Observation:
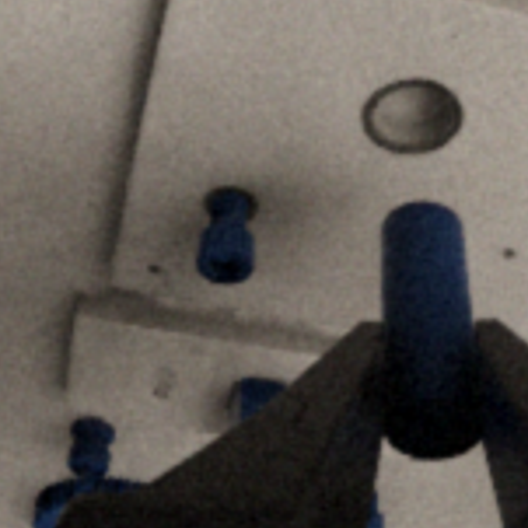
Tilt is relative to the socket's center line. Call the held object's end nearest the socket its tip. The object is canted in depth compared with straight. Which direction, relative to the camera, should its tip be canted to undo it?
Toward the camera
